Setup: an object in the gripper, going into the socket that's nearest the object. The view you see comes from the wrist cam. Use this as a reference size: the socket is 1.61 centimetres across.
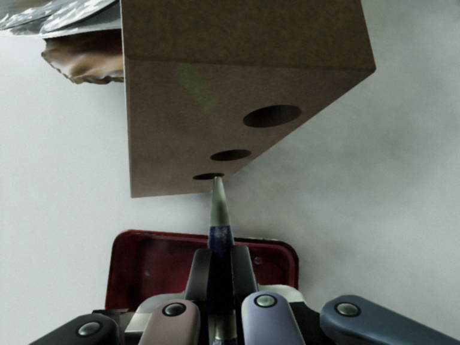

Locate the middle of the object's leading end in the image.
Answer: (217, 176)
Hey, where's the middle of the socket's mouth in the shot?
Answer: (230, 155)
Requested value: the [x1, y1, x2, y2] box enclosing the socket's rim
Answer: [210, 149, 251, 161]
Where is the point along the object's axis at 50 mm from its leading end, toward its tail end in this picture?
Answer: (224, 308)
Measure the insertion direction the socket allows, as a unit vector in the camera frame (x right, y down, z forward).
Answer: [-0.12, -0.97, 0.19]
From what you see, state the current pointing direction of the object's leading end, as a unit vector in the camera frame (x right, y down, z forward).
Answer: [-0.06, -0.99, 0.12]
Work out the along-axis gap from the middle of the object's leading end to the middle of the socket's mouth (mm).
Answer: 6.8 mm
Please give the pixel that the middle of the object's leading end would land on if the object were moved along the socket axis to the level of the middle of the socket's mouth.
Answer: (215, 160)
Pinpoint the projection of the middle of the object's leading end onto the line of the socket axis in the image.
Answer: (233, 172)
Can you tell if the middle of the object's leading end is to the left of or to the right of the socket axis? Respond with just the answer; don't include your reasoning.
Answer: Left
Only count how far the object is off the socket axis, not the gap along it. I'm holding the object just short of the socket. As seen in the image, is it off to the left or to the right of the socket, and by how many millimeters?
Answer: To the left, 6.2 mm
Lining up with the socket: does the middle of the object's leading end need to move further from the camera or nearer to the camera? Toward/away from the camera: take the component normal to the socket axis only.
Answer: Nearer
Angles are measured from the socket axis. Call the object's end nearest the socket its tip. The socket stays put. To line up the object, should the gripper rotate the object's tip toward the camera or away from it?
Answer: Rotate the tip 4.6° away from the camera.
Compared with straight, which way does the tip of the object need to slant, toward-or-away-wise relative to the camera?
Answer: Away from the camera
